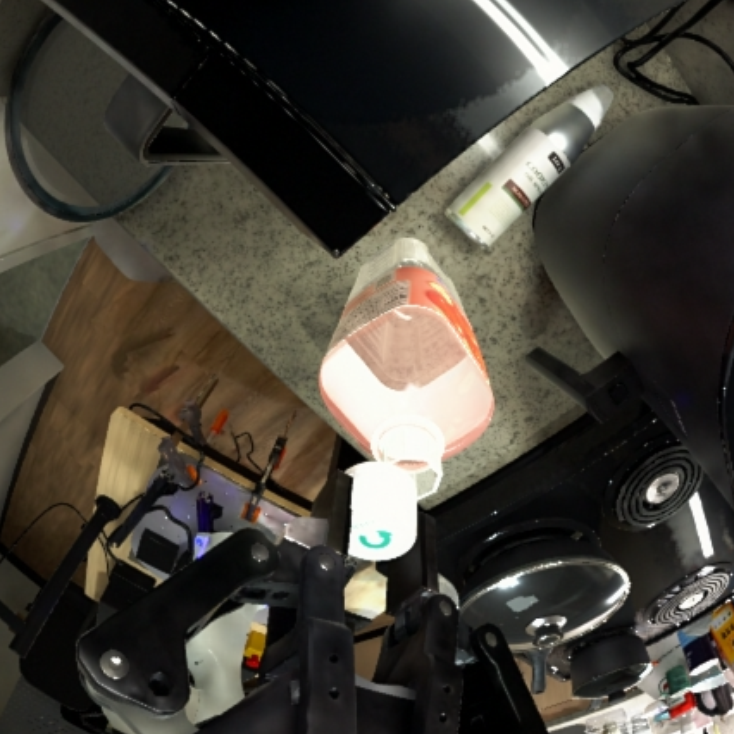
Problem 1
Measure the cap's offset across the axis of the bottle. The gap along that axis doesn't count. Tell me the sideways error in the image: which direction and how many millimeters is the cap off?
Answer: Left, 13.0 mm
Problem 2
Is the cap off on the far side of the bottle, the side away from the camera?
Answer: Yes
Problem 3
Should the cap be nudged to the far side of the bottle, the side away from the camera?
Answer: No
